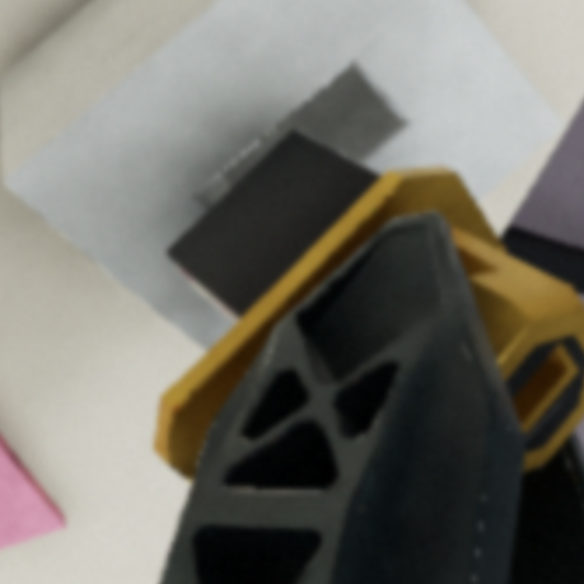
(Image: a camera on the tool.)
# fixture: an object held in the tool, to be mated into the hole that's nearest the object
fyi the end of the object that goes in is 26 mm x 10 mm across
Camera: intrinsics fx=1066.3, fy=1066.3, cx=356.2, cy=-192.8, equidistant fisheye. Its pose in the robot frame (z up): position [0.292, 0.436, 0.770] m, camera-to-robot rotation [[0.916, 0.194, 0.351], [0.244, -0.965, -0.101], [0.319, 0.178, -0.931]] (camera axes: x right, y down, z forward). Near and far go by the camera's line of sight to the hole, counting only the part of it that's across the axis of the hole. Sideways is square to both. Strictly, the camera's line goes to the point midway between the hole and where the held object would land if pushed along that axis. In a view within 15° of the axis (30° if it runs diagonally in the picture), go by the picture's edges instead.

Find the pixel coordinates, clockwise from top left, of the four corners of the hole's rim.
(195, 196), (353, 62), (408, 122), (256, 250)
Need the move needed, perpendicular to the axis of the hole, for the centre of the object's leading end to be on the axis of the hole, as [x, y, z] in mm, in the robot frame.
[8.8, 6.0, 0.0]
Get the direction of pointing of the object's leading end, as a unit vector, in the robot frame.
[-0.28, -0.16, -0.95]
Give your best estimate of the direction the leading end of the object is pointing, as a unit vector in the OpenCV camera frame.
[-0.60, -0.07, 0.80]
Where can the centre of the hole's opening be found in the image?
(303, 159)
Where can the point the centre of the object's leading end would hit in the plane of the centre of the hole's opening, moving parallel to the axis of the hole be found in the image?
(237, 190)
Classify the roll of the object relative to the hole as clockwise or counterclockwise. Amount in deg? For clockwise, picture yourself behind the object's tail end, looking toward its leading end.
7 degrees clockwise
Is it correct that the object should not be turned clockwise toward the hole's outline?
Yes
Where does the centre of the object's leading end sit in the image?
(245, 208)
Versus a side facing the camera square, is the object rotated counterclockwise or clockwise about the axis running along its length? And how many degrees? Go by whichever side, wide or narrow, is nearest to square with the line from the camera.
12 degrees clockwise
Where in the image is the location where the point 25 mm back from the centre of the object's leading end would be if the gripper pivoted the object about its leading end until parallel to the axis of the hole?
(293, 311)
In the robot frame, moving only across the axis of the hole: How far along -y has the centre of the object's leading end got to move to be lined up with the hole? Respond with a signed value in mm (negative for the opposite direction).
-6.0
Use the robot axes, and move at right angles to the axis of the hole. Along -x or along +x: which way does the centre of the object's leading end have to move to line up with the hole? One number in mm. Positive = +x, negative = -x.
8.8
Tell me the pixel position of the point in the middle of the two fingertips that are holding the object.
(469, 280)
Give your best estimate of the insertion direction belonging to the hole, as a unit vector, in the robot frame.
[0.00, 0.00, -1.00]
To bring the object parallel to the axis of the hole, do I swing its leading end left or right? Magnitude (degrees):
19 degrees right
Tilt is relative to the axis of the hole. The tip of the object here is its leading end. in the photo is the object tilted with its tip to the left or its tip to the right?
left
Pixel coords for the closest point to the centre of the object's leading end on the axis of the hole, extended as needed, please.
(313, 176)
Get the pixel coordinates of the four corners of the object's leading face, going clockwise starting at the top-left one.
(159, 250), (292, 123), (324, 167), (198, 292)
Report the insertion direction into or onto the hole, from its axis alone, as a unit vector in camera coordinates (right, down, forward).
[-0.32, -0.18, 0.93]
